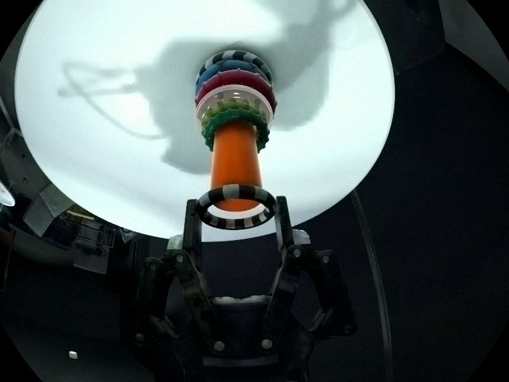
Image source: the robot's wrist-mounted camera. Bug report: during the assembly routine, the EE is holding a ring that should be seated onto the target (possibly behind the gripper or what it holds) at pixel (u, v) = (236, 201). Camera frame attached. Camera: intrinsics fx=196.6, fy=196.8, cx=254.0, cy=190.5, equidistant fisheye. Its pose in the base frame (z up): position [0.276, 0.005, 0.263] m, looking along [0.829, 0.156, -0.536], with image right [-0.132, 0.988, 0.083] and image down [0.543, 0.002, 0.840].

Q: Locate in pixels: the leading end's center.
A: x=236, y=204

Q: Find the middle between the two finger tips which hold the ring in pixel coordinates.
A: x=235, y=197

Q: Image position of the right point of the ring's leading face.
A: x=273, y=203

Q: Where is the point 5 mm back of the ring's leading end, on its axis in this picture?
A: x=236, y=210

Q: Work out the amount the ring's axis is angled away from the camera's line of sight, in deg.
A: 61 degrees

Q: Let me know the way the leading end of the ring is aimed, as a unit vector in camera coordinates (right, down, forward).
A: [-0.09, -0.84, 0.54]

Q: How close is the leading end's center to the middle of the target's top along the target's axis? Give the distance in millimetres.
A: 1.2 mm

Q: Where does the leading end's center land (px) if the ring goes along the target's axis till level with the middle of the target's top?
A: x=236, y=203

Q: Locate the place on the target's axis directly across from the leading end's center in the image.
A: x=236, y=202

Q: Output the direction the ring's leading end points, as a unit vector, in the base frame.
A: [0.01, -0.01, -1.00]

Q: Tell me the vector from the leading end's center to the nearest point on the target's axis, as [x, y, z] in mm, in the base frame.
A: [-2.9, 0.5, 0.0]

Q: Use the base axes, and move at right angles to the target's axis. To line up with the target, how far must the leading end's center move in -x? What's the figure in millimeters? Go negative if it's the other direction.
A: 2.9

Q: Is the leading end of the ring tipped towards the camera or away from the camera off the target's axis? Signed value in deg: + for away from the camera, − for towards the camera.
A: 0
